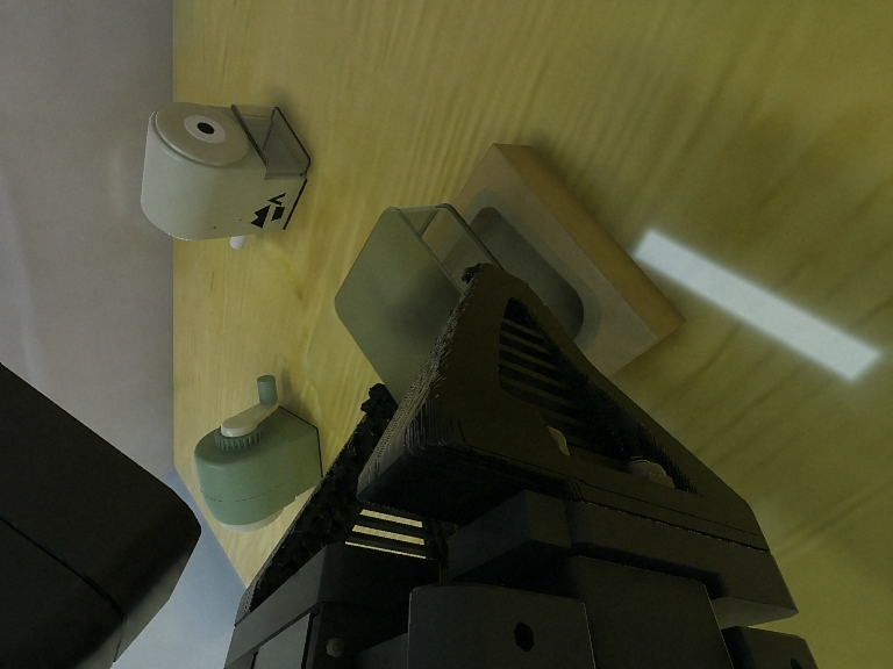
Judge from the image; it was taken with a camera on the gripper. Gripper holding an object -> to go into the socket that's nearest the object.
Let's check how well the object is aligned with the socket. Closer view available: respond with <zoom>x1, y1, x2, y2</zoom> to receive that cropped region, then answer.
<zoom>330, 60, 770, 500</zoom>
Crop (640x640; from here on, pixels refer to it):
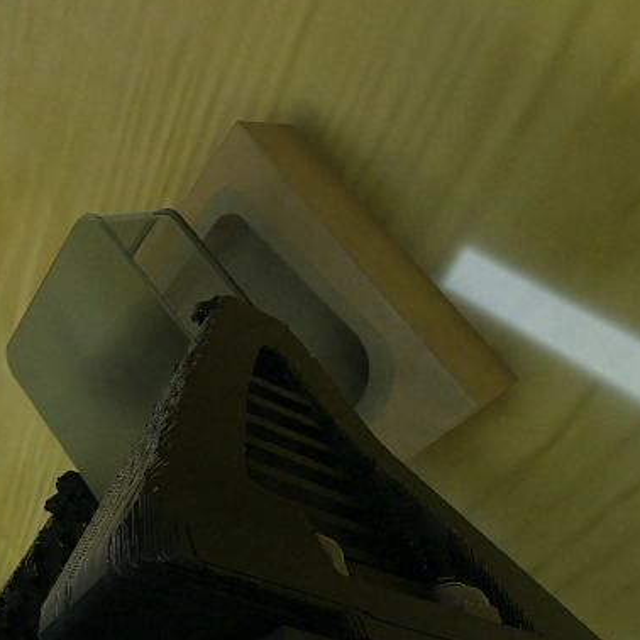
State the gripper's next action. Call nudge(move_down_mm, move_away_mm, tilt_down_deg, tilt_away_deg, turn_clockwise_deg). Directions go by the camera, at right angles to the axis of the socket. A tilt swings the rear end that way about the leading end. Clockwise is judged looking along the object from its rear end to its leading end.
nudge(0.3, 7.7, -1, 1, 0)
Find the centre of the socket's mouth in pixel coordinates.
(245, 352)
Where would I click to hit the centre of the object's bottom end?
(188, 370)
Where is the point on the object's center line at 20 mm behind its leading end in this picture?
(128, 392)
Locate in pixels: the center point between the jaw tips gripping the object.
(172, 399)
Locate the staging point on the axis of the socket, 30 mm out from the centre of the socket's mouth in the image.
(172, 377)
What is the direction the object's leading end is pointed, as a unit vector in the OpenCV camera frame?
[0.64, -0.26, 0.72]
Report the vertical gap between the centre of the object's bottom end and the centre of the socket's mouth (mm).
32.2 mm
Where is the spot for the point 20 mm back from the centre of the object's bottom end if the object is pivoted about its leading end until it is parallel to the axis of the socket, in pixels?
(126, 391)
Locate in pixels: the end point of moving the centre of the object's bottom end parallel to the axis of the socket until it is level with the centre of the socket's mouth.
(267, 343)
